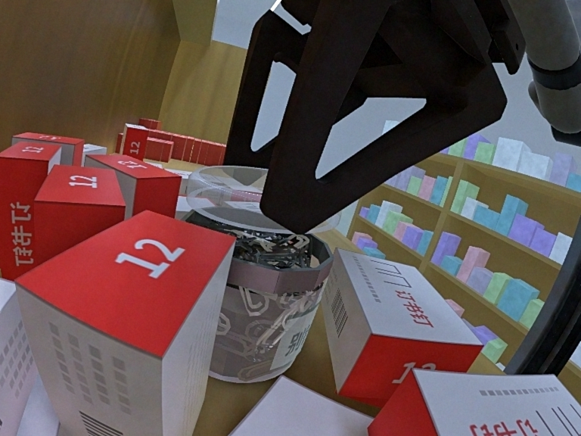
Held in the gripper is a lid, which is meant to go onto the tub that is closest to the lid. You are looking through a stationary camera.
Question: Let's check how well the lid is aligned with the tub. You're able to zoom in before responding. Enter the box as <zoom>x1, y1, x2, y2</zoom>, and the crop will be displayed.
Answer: <zoom>90, 70, 400, 380</zoom>
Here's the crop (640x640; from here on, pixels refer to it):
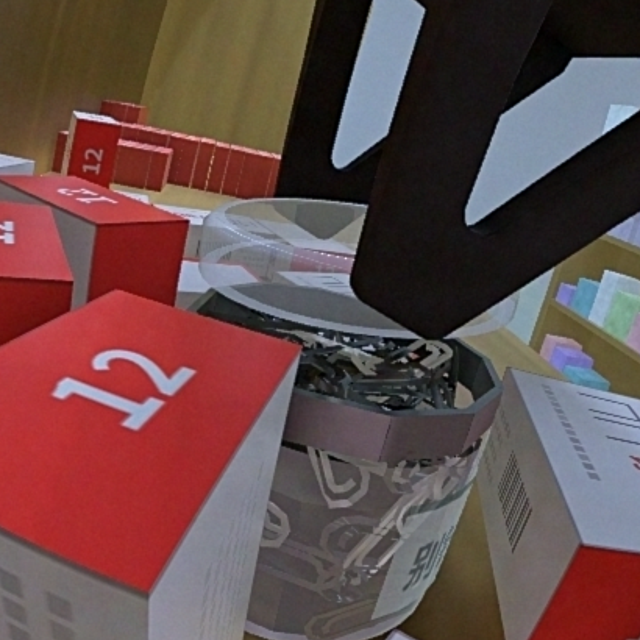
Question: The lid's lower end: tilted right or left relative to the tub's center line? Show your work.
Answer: Lower end at (359, 277)
10 mm back along its center line: (367, 221)
If it were straight, that would be at (373, 222)
The difference has a component of 6.2 px left
At about 5.84 px/mm, that's 6.2 / 5.84 = 1.1 mm
Its upper end leans asin(1.1 / 10) = 6° that way, so its lower end points right
Answer: Right
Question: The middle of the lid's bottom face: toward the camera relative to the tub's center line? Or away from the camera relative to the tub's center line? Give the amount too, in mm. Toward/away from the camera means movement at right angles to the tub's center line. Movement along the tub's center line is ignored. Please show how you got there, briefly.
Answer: Lower end at (359, 277), tub at (348, 336)
Gap along the axis ≈ 5.7 mm
Pushed straight on, it lands at (351, 308)
Its miss has a component of 27.5 px away from the camera
Scale that way ≈ 1.8 px/mm
Offset = 27.5 / 1.8 = 15.3 mm
Answer: Away, 15.3 mm
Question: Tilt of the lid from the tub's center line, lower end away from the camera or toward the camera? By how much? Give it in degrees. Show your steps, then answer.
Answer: Lower end at (359, 277)
10 mm back along its center line: (367, 221)
If it were straight, that would be at (373, 222)
The difference has a component of 0.3 px toward the camera
At about 0.76 px/mm, that's 0.3 / 0.76 = 0.4 mm
Its upper end leans asin(0.4 / 10) = 2° that way, so its lower end points away from the camera
Answer: Away, 2°
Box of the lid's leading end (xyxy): [200, 239, 514, 338]
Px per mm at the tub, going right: 6.6
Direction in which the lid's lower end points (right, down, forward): [-0.17, 0.94, 0.29]
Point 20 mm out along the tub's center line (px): (382, 209)
